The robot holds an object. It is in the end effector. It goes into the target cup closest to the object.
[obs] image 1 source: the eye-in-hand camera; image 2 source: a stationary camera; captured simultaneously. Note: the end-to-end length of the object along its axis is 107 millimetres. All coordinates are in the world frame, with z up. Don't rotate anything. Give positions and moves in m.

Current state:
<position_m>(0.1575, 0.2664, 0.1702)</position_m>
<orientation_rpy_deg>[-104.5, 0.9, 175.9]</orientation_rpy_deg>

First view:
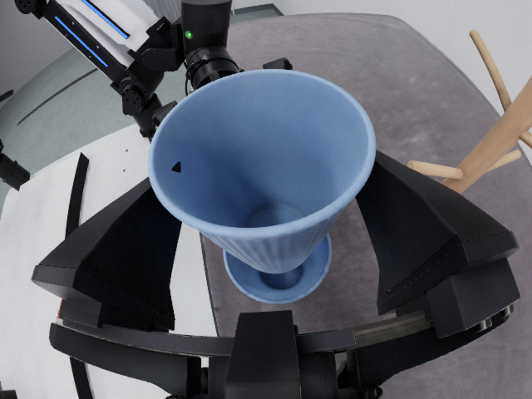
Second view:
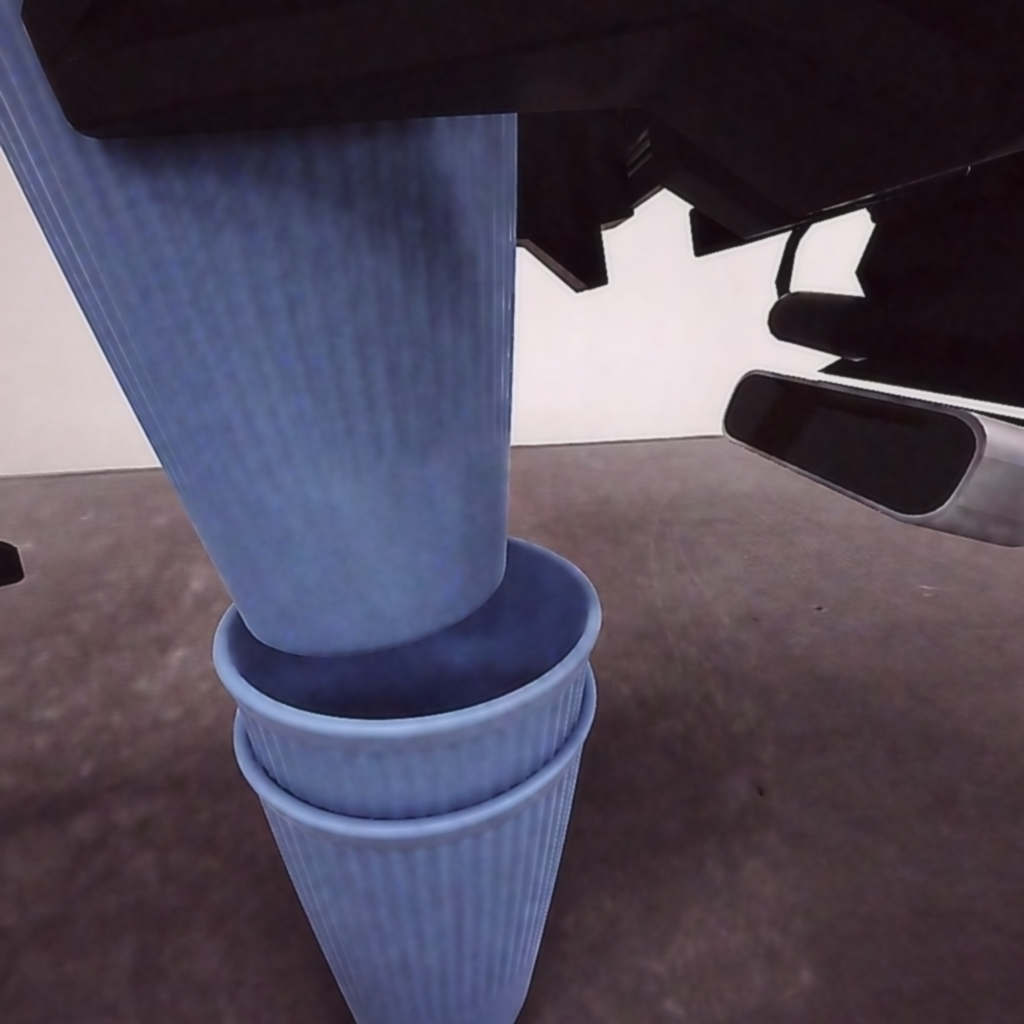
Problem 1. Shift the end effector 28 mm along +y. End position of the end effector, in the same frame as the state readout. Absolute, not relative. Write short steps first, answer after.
Now at (0.1575, 0.2664, 0.1702)
Move by (0.0000, 0.0280, 0.0000)
x: 0.1575 + 0.0000 = 0.1575
y: 0.2664 + 0.0280 = 0.2944
z: 0.1702 + 0.0000 = 0.1702
Answer: (0.1575, 0.2944, 0.1702)
